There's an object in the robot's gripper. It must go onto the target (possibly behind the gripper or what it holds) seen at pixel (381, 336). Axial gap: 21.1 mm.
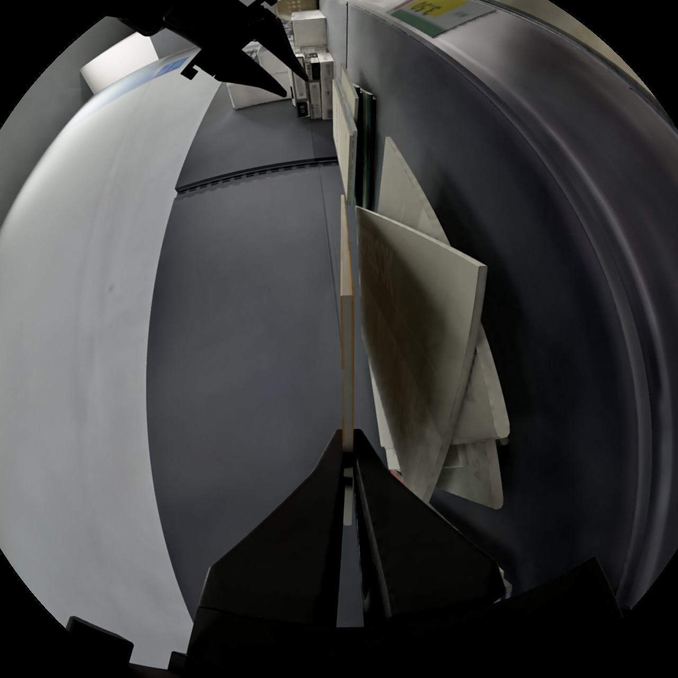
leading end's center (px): [348, 324]
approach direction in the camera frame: [0.99, -0.12, 0.03]
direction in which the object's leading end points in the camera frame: [1.00, -0.02, -0.02]
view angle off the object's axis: 89°
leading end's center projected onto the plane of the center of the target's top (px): [381, 320]

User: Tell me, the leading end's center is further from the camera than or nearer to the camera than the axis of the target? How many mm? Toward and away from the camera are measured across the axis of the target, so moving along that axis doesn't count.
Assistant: Can't tell exactly from this view: somewhere between 8.0 mm nearer and 7.0 mm further. A closer look or another angle would help.

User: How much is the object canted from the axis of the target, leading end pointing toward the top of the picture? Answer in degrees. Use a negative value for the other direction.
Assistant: -5

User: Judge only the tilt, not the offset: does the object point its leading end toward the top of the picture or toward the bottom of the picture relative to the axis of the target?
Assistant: down

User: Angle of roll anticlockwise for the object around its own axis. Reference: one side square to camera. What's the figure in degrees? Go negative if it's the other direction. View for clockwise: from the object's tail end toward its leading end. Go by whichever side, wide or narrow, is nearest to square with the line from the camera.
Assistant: -32

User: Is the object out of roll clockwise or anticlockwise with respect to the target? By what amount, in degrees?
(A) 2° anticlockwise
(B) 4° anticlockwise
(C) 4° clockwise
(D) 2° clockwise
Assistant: C

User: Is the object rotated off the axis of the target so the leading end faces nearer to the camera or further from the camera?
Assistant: nearer

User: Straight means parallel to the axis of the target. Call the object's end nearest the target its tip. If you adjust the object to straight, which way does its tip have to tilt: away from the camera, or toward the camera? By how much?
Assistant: Away from the camera, 3 degrees
